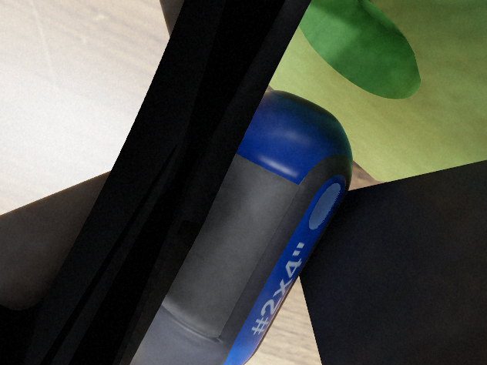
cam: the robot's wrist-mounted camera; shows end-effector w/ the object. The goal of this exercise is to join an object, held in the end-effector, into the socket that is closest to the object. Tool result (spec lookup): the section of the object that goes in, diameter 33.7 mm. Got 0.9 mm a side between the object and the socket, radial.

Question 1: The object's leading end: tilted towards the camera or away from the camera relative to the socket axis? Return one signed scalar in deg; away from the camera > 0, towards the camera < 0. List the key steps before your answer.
If it were straight, the object would be seen about 76° from end-on
It's seen about 84° from end-on
Its back end leans 84 - 76 = 8° away from the camera, so its leading end points towards the camera
Answer: -8

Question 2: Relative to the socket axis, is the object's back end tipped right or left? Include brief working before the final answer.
Leading end at (309, 101)
50 mm back along its center line: (213, 285)
If it were straight, that would be at (165, 267)
The difference has a component of 50.0 px right
At about 4.17 px/mm, that's 50.0 / 4.17 = 12.0 mm
Its back end leans asin(12.0 / 50) = 14° that way, so its leading end points left
Answer: right
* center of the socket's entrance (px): (350, 44)
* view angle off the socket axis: 66 degrees
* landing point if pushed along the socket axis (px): (355, 48)
